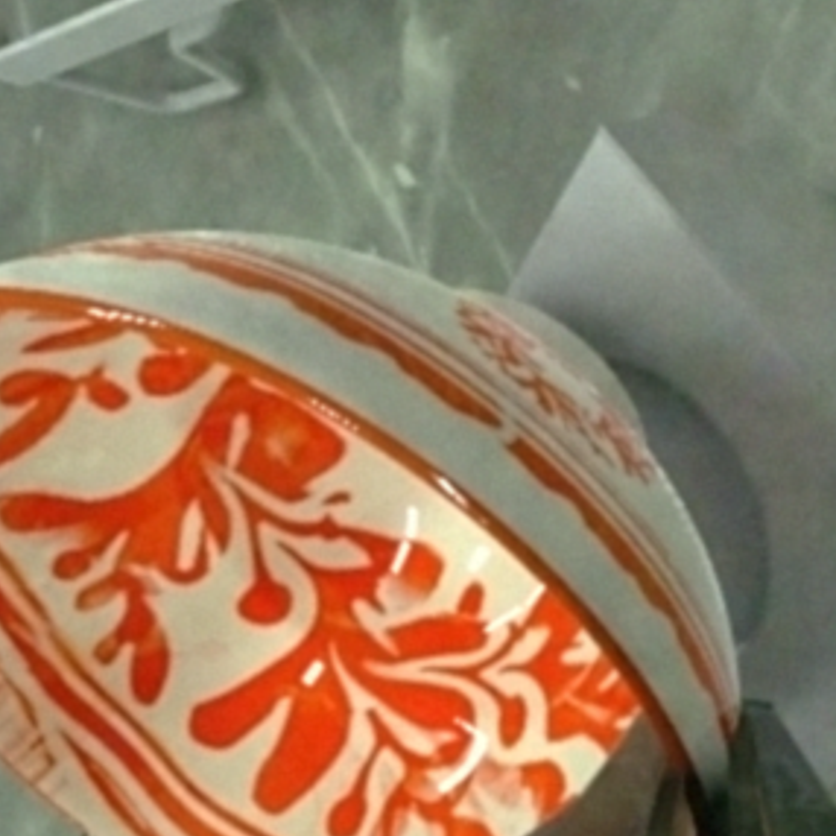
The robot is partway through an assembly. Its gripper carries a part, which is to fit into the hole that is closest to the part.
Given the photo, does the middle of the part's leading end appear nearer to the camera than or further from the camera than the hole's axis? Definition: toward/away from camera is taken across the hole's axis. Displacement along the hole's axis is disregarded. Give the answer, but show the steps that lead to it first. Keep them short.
Leading end at (507, 424), hole at (627, 523)
Gap along the axis ≈ 8.5 mm
Pushed straight in, it lands at (545, 408)
Its miss has a component of 24.5 px further from the camera
Scale that way ≈ 4.33 px/mm
Offset = 24.5 / 4.33 = 5.7 mm
Answer: Further
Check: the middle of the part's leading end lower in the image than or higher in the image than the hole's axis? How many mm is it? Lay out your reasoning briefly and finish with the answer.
Leading end at (507, 424), hole at (627, 523)
Gap along the axis ≈ 8.5 mm
Pushed straight in, it lands at (545, 408)
Its miss has a component of 138.7 px toward the top of the picture
Scale that way ≈ 6.39 px/mm
Offset = 138.7 / 6.39 = 21.7 mm
Answer: Higher, 21.7 mm
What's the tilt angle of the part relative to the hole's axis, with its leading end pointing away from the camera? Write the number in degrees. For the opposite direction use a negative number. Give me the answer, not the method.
5
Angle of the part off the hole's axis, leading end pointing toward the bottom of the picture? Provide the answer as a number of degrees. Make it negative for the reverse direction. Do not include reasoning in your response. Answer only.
-21
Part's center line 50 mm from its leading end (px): (320, 651)
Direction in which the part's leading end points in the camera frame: [0.34, -0.62, 0.71]
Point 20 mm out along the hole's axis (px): (538, 571)
